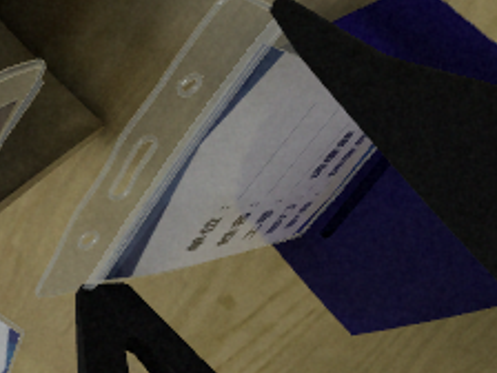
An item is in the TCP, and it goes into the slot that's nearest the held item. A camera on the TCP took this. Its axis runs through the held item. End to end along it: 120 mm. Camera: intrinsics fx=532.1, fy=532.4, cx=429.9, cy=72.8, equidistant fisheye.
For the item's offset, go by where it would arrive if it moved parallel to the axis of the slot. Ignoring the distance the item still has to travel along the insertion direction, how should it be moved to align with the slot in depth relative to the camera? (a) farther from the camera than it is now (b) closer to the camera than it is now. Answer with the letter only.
b

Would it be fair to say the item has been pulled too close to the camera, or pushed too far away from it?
pushed

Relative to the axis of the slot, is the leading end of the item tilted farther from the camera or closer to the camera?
farther

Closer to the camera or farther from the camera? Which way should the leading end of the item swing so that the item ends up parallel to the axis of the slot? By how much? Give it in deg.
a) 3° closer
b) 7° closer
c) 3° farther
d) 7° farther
b

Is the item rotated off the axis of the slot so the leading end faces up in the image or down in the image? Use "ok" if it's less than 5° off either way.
ok

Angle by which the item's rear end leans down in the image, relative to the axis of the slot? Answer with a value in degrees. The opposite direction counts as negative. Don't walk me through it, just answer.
-1
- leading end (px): (362, 165)
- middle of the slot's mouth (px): (381, 166)
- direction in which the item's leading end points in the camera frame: [0.24, 0.15, 0.96]
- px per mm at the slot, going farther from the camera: 2.4
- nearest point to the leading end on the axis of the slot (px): (373, 166)
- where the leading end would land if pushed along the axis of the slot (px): (371, 164)
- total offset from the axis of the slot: 4.5 mm
